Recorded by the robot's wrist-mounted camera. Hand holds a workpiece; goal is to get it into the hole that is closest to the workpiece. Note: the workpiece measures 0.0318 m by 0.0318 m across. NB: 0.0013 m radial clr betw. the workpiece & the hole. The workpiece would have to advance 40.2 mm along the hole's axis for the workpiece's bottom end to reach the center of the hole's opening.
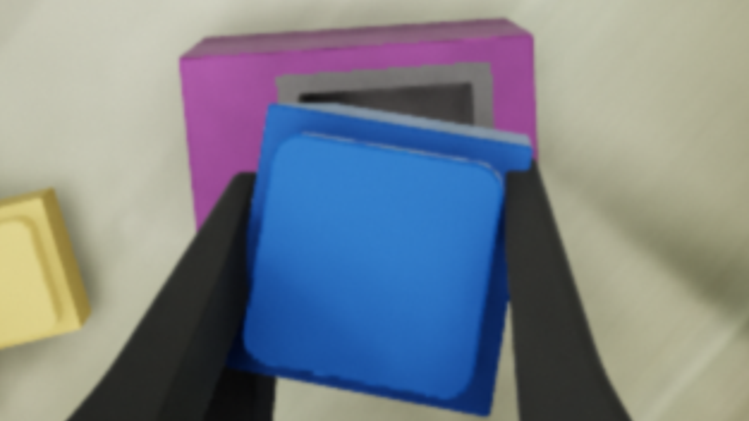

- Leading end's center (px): (413, 218)
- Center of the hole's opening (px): (391, 172)
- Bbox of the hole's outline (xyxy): [297, 82, 480, 262]
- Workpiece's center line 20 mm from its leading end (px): (397, 236)
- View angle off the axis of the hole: 15°
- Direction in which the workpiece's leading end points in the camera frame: [0.09, 0.02, 1.00]

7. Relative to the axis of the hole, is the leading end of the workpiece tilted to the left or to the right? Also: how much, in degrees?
10° right

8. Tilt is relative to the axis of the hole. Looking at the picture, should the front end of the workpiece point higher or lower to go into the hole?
higher

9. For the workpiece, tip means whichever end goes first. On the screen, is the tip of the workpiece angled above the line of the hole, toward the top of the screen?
No

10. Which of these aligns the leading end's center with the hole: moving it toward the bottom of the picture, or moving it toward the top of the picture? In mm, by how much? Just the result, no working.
3 mm down

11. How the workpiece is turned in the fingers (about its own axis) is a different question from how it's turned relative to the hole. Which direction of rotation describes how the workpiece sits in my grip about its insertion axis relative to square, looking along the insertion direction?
Clockwise

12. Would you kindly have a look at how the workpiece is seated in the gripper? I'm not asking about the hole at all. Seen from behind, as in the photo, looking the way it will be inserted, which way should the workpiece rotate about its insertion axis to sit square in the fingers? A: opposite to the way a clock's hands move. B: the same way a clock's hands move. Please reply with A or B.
A

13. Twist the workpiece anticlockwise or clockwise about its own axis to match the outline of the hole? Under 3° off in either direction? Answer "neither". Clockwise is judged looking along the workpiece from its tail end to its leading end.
Anticlockwise

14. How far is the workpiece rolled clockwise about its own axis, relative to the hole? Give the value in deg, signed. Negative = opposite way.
12
